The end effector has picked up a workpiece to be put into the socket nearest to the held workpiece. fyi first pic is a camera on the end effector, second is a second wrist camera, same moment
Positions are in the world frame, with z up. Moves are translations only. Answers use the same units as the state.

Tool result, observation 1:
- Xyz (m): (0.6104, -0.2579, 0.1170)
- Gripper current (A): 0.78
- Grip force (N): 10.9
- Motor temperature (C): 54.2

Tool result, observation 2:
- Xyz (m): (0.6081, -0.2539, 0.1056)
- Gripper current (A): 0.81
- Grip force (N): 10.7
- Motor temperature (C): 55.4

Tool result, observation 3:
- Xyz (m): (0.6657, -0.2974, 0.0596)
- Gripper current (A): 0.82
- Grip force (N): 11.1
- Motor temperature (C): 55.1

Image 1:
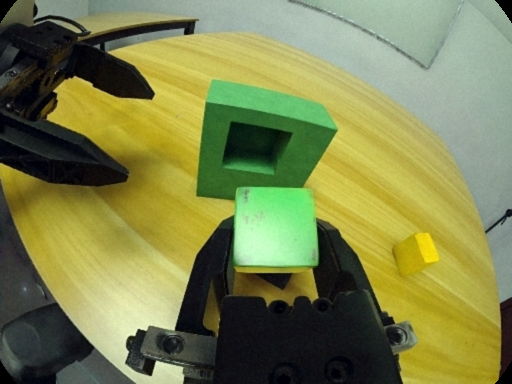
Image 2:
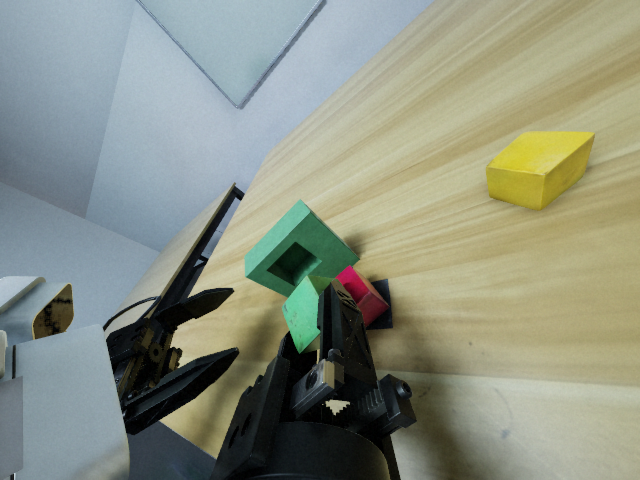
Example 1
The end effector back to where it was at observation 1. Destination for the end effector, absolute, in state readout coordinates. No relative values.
(0.6104, -0.2579, 0.1170)

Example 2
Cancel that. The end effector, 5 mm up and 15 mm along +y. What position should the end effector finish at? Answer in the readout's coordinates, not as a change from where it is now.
(0.6657, -0.2824, 0.0646)

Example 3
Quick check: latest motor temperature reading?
55.1 C
